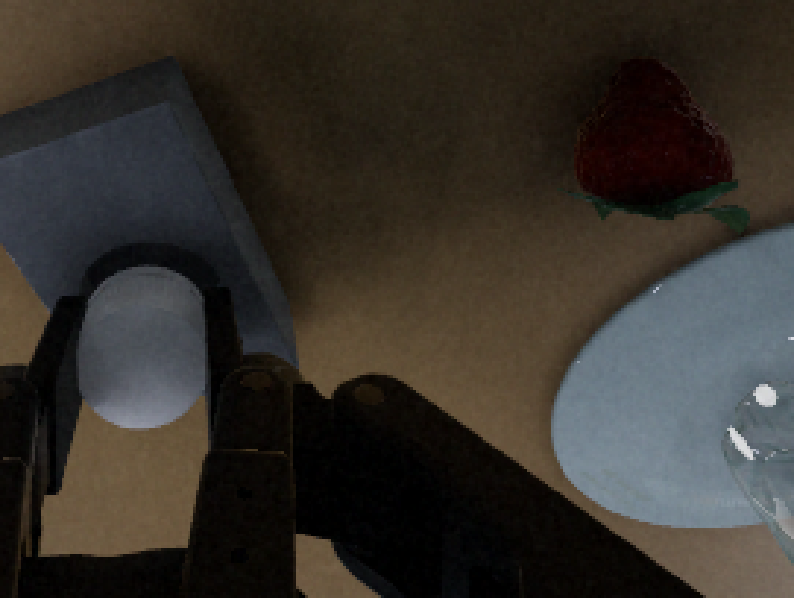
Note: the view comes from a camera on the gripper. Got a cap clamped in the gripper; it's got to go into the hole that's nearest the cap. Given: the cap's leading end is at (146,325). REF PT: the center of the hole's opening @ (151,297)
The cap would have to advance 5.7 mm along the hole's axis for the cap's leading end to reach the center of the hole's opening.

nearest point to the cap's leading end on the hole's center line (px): (149,316)
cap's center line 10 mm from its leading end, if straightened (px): (143,362)
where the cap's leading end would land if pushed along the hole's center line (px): (148,307)
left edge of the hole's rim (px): (78,292)
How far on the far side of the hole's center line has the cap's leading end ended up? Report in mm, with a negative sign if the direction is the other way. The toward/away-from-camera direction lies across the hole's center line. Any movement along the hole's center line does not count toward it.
3.5
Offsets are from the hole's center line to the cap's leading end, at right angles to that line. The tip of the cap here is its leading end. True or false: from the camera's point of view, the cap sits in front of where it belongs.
False
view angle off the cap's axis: 30°
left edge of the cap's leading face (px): (82,321)
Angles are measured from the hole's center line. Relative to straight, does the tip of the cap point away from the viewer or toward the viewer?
away
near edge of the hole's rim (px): (156,242)
